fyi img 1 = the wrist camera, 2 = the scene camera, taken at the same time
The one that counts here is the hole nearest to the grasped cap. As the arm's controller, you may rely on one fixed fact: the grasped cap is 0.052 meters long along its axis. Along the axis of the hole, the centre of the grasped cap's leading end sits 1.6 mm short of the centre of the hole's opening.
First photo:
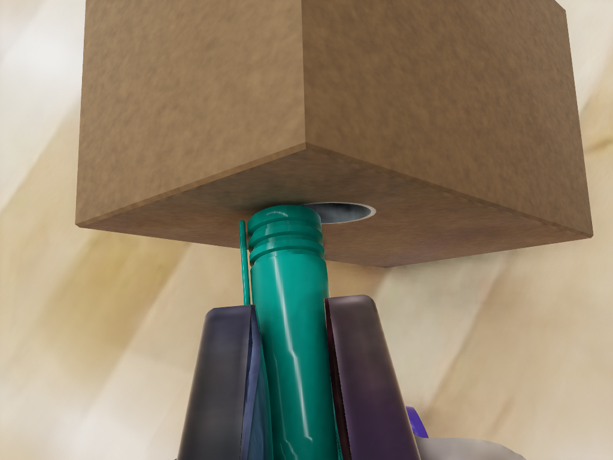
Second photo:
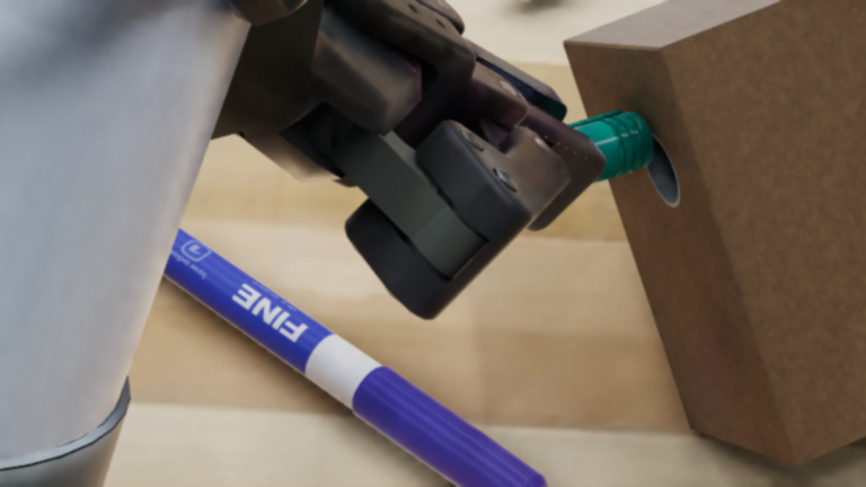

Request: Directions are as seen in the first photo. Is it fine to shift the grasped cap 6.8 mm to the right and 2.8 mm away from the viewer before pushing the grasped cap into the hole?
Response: Not yet. Tilt the grasped cap's back end 5° to the left and 13° away from the viewer, pivoting on its leading end. Then make that move, and slide it straight in.

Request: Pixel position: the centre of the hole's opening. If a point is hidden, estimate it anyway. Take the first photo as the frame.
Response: [320, 213]

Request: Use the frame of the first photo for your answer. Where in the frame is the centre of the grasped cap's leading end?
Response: [279, 220]

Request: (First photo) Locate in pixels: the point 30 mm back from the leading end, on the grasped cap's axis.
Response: [299, 409]

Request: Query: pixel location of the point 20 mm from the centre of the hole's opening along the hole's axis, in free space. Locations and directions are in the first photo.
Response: [324, 334]

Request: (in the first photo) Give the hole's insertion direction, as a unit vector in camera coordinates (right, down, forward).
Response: [-0.03, -0.98, 0.20]

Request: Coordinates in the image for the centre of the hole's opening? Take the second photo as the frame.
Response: [658, 165]

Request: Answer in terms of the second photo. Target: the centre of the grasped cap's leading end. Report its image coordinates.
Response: [636, 136]

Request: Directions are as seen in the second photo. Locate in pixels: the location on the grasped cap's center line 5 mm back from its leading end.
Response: [616, 142]

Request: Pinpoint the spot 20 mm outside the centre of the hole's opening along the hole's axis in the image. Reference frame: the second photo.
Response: [571, 200]

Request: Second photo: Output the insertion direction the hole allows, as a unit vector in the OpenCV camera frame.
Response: [0.90, -0.36, 0.26]

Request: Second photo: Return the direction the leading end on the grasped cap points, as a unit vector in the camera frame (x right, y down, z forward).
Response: [0.84, -0.27, 0.47]

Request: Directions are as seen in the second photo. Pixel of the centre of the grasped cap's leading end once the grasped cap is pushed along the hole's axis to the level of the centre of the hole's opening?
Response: [642, 133]

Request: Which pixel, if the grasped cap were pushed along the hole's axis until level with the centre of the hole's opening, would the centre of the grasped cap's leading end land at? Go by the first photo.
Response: [278, 211]
